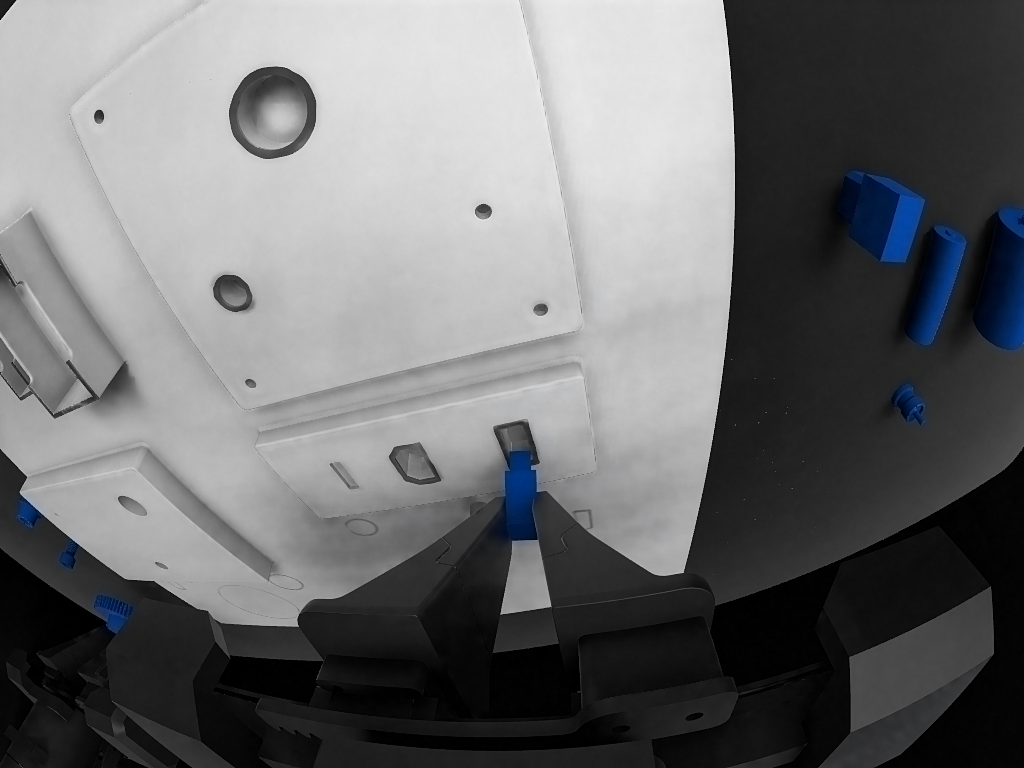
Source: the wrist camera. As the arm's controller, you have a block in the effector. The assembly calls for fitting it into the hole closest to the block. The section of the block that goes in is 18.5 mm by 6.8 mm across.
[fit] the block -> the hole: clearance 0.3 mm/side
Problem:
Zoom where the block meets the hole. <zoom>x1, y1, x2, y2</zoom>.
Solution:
<zoom>410, 410, 600, 600</zoom>
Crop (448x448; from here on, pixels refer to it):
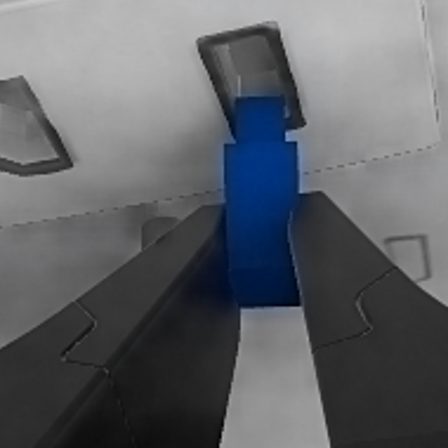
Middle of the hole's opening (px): [254, 85]
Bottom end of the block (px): [261, 138]
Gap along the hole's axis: 2.4 mm
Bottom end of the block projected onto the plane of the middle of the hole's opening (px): [260, 126]
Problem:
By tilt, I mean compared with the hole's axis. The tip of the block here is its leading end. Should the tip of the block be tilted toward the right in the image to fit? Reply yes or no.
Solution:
no
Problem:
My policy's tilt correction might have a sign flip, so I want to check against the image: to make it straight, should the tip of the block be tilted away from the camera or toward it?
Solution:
The tip should be tilted toward the camera.
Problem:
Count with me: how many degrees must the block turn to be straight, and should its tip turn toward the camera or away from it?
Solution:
4 degrees, toward the camera.
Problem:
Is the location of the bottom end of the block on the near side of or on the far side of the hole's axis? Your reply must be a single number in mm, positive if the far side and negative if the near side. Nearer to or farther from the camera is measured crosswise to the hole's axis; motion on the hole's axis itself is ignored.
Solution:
9.6
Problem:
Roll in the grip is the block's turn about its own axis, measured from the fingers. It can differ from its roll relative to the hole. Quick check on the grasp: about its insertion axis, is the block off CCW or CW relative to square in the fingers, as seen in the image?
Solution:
CW
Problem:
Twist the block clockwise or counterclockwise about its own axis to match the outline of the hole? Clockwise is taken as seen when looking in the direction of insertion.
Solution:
Counterclockwise
